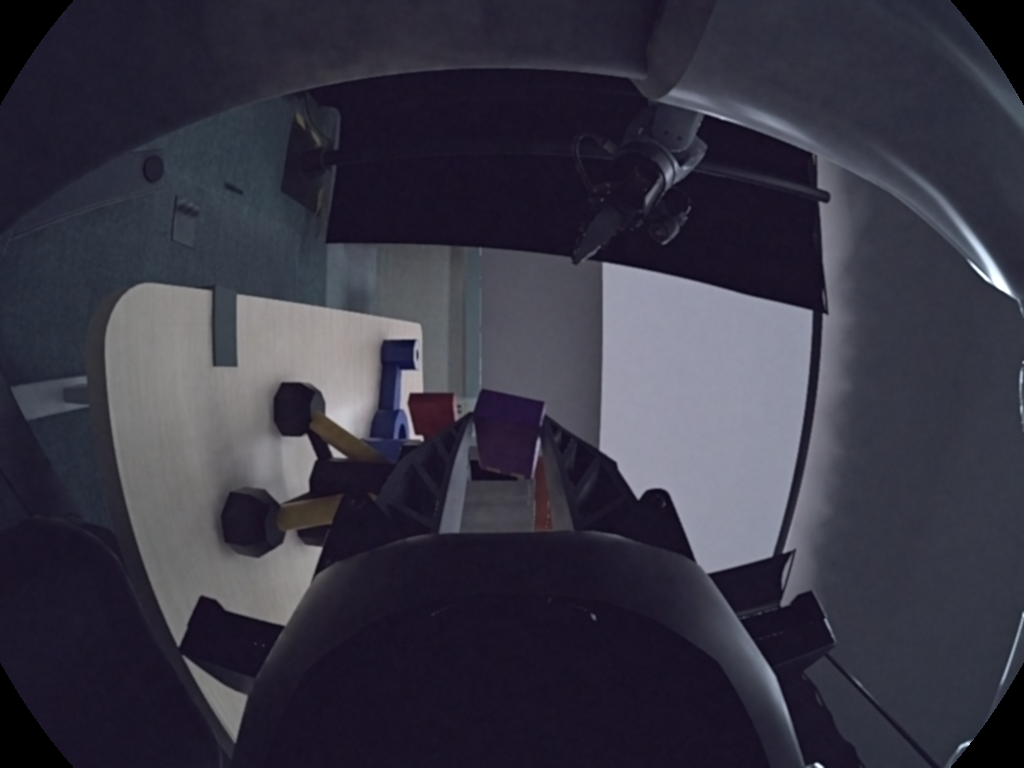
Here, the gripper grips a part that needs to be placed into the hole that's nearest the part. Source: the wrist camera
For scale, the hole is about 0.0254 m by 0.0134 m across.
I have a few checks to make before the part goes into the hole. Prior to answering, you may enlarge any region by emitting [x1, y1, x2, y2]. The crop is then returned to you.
[400, 350, 620, 570]
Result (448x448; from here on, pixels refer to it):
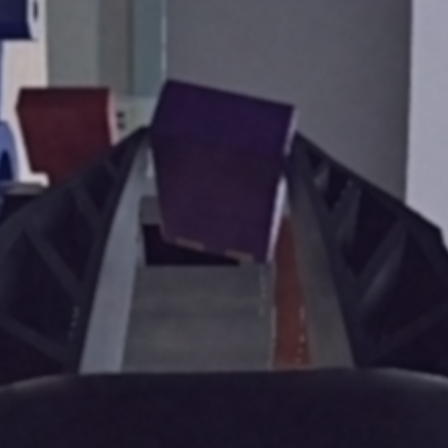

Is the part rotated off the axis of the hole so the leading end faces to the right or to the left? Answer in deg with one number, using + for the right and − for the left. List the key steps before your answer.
Leading end at (221, 230)
30 mm back along its center line: (222, 168)
If it were straight, that would be at (222, 140)
The difference has a component of 1.5 px to the left
At about 5.21 px/mm, that's 1.5 / 5.21 = 0.3 mm
Its tail end leans asin(0.3 / 30) = 1° that way, so its leading end points to the right
Answer: +1

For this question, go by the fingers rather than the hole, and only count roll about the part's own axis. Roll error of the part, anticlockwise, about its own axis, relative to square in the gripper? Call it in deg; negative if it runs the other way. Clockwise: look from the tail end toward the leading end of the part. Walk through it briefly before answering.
Across its leading end, its midline runs from (168, 218) to (273, 242)
Square in the fingers, that would run from (166, 230) to (275, 230)
So it's rolled about 14° clockwise
Answer: -14

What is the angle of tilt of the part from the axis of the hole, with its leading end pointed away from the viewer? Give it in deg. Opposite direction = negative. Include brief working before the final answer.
If it were straight, the part would be seen about 36° from end-on
It's seen about 23° from end-on
Its tail end leans 36 - 23 = 13° toward the viewer, so its leading end points away from the viewer
Answer: +13

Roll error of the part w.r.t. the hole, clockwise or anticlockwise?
clockwise

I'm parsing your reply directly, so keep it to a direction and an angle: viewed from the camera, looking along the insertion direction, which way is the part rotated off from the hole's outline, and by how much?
clockwise 15°

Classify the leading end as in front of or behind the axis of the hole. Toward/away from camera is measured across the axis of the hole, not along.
in front

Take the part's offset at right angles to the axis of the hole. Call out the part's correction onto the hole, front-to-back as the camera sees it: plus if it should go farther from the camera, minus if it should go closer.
+11.7 mm

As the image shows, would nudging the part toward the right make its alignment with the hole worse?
Yes

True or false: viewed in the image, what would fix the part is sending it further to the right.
False

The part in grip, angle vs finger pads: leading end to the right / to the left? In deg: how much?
0 degrees

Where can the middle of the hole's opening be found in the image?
(189, 244)

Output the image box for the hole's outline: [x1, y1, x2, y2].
[137, 223, 240, 266]

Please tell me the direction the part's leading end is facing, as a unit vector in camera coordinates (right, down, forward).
[-0.01, 0.57, 0.82]

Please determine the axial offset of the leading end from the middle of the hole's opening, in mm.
22.1 mm

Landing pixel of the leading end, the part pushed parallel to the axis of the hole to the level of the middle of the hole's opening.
(220, 283)
